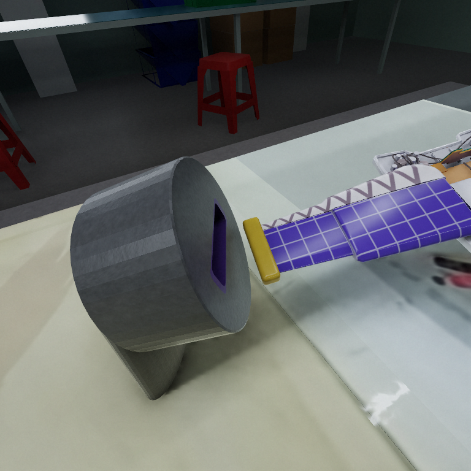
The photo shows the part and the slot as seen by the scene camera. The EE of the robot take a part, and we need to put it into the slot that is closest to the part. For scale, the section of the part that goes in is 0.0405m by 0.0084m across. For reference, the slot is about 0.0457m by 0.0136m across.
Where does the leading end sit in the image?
(252, 252)
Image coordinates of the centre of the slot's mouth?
(219, 241)
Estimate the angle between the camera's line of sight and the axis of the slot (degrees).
71 degrees
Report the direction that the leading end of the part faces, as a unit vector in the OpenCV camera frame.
[-0.95, 0.30, -0.03]
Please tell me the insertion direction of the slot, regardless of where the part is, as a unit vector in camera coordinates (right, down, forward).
[-0.92, 0.29, 0.27]
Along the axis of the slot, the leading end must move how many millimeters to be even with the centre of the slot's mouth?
7.4 mm
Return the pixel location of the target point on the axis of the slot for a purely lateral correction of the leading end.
(233, 237)
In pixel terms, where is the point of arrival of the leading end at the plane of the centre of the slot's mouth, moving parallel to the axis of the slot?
(240, 255)
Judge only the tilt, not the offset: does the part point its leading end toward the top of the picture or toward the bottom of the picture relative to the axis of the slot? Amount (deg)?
down, 1 degree
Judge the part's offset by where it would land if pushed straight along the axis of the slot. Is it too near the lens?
No
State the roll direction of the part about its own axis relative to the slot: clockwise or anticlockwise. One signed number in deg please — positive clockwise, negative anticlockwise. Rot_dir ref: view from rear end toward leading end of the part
-15
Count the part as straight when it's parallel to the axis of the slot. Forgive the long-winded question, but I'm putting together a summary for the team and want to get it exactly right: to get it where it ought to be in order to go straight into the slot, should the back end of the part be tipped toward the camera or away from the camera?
Toward
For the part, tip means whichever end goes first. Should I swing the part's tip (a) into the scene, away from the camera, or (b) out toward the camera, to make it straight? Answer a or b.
a
